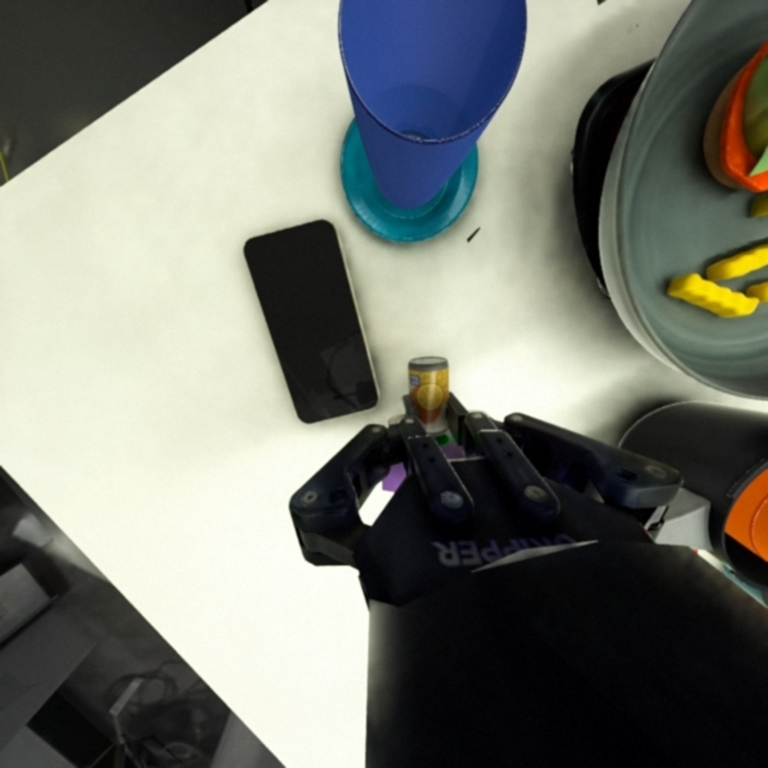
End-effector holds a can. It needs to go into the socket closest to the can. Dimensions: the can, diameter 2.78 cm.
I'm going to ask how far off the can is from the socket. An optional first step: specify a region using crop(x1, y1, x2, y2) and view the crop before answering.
crop(370, 340, 500, 470)
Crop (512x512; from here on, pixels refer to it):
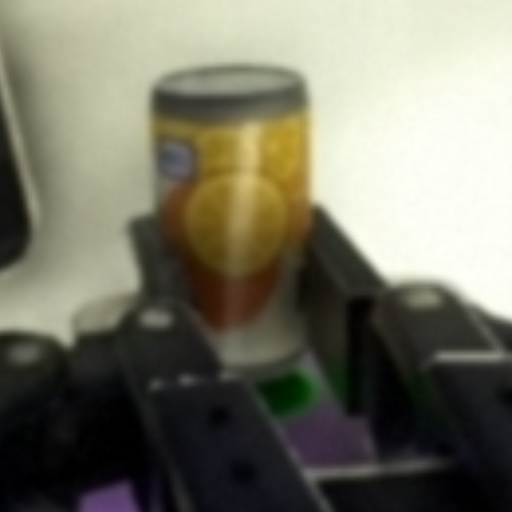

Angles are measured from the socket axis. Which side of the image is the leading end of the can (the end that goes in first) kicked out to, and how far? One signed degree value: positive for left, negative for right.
-4°

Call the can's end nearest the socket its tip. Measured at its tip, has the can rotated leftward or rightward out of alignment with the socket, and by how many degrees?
Rightward, 4°

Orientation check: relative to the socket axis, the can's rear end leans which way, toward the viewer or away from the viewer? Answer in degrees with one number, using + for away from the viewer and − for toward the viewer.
-7

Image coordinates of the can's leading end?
(233, 347)

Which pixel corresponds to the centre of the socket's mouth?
(231, 380)

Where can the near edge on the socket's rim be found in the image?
(229, 413)

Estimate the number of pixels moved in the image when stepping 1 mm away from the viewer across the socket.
2.1

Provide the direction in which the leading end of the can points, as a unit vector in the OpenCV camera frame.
[0.07, 0.96, 0.28]

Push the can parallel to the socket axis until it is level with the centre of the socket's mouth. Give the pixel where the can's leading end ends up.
(232, 381)

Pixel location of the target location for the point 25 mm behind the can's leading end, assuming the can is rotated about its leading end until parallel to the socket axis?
(240, 217)

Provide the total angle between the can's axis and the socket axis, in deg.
8
